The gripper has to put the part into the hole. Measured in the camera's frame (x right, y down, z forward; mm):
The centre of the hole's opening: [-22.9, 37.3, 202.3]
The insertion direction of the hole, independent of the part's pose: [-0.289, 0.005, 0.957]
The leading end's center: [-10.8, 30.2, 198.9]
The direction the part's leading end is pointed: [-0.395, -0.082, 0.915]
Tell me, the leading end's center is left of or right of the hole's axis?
right
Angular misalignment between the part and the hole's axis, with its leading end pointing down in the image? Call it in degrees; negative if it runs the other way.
-5
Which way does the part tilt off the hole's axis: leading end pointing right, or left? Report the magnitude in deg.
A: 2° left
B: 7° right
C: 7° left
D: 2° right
C
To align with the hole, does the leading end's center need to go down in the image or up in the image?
down
